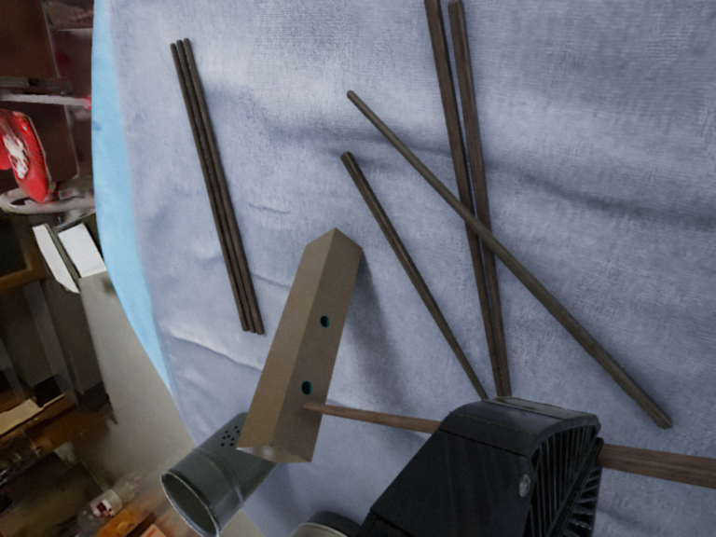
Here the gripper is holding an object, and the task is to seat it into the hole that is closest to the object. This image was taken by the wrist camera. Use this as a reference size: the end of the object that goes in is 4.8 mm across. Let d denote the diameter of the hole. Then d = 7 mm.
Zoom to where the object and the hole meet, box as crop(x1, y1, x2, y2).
crop(240, 360, 340, 460)
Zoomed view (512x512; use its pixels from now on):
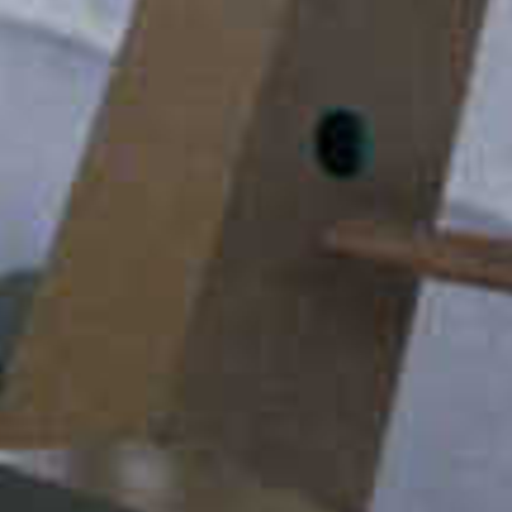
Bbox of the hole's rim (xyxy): [314, 108, 369, 179]
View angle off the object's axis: 44°
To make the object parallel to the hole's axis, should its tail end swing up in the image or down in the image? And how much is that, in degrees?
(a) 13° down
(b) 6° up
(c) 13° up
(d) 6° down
c
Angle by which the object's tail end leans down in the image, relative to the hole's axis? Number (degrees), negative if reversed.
13
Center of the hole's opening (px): (342, 143)
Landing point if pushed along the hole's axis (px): (314, 241)
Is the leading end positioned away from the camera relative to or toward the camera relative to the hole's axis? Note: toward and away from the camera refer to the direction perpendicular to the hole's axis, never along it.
Toward
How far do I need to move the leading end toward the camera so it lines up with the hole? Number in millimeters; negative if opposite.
-5.3
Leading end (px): (337, 237)
